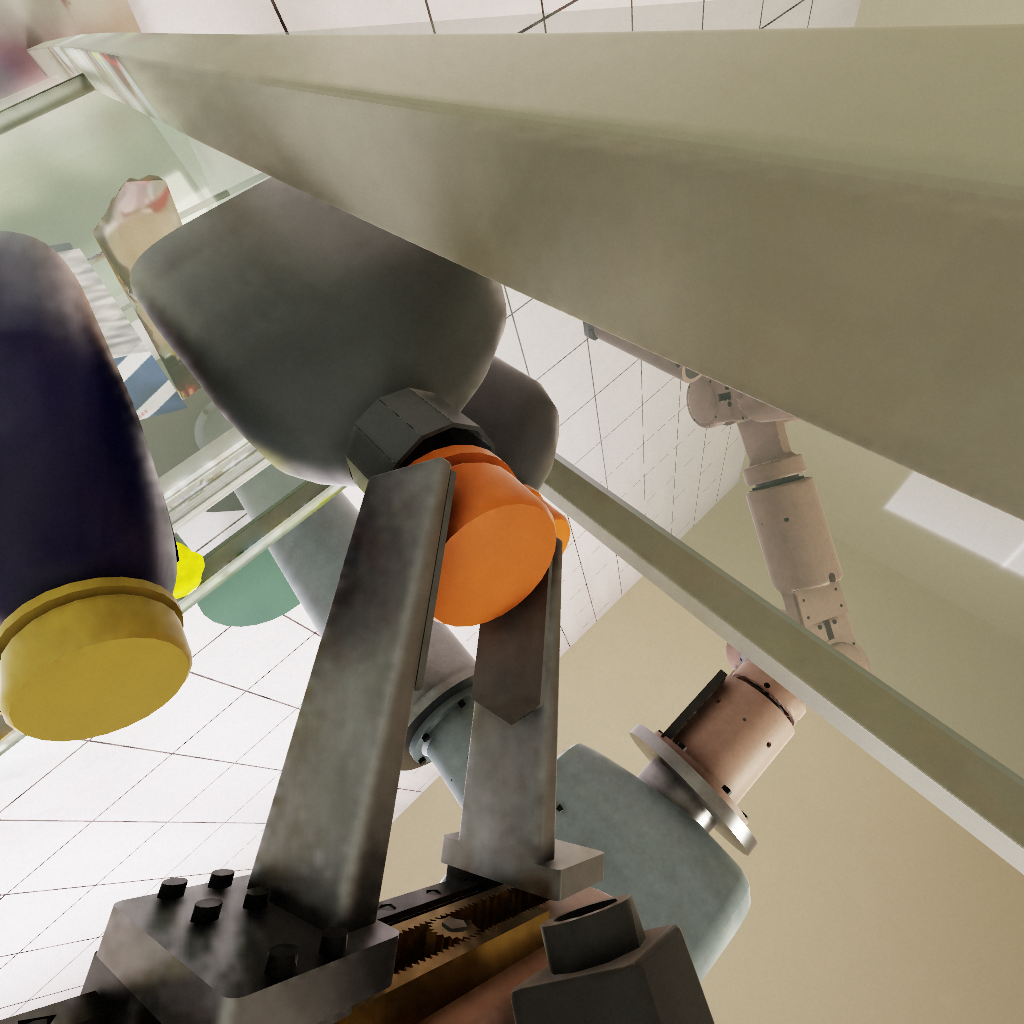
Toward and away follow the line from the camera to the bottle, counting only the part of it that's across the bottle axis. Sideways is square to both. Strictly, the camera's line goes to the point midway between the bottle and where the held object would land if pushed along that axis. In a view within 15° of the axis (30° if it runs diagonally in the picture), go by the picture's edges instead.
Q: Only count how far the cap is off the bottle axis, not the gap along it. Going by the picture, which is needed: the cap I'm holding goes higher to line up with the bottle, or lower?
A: higher
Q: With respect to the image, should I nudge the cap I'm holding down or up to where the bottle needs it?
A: up
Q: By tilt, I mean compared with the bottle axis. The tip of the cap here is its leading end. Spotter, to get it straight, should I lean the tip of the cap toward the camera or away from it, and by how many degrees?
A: Toward the camera, 8°
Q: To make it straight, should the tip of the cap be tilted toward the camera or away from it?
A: The tip should be tilted 8° toward the camera.
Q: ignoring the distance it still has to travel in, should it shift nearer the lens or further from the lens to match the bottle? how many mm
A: nearer the lens, 4.8 mm
